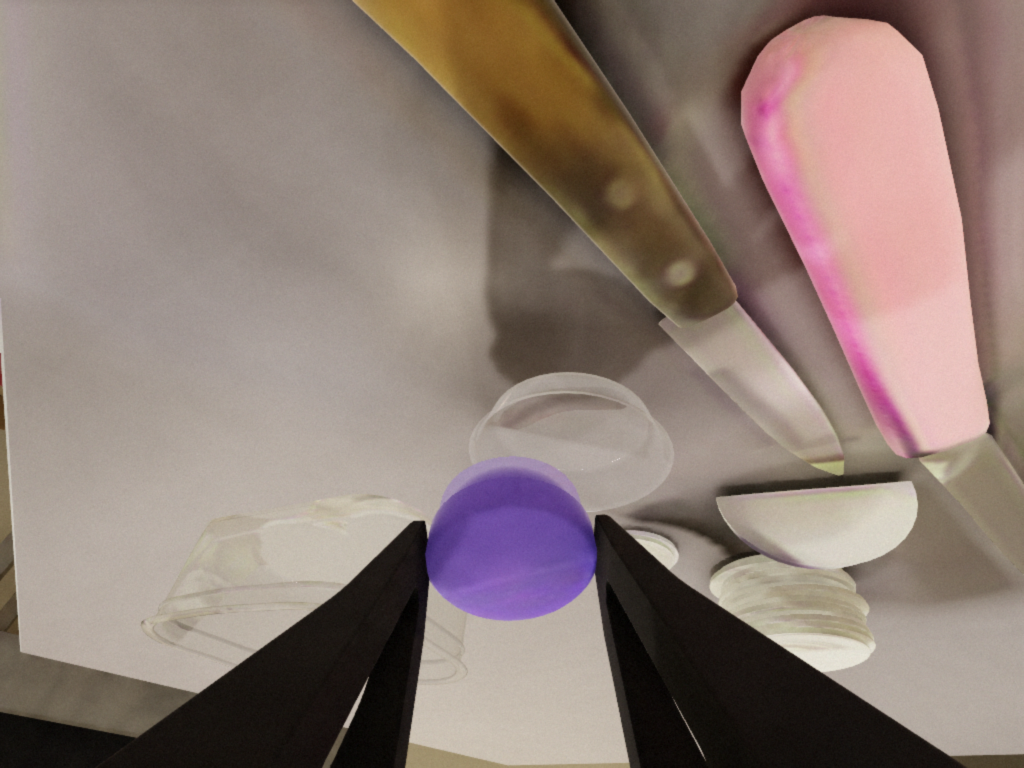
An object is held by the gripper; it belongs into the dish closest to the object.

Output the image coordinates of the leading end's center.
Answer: [510, 512]
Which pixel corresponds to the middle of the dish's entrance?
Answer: [568, 459]
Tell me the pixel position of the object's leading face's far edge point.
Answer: [511, 561]
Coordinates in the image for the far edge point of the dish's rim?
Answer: [561, 508]
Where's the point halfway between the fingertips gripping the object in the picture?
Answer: [510, 537]
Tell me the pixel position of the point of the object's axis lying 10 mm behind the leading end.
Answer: [511, 540]
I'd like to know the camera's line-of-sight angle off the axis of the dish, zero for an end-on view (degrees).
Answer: 54 degrees
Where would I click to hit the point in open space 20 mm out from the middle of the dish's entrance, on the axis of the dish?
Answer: [566, 520]
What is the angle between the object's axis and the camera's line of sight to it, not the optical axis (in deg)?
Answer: 44 degrees
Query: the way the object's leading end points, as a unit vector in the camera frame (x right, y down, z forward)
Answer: [-0.02, -0.47, 0.88]
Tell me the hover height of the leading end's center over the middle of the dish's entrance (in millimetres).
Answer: 20.3 mm
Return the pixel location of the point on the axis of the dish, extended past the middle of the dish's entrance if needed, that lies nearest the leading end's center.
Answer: [566, 521]
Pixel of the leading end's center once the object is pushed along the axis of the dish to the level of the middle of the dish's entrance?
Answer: [517, 450]
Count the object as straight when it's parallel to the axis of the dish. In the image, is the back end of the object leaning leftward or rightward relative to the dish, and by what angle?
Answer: Rightward, 7°
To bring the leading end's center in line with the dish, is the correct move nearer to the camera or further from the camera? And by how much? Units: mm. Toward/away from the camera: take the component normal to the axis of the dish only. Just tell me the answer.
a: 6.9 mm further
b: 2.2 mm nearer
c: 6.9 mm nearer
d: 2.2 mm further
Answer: d
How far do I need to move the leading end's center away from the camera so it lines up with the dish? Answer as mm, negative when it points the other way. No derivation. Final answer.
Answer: +2.2
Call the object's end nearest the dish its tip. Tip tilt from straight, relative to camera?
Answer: 17° away from the camera.
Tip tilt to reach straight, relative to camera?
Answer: 17° toward the camera.
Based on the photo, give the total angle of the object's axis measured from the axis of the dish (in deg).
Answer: 19 degrees
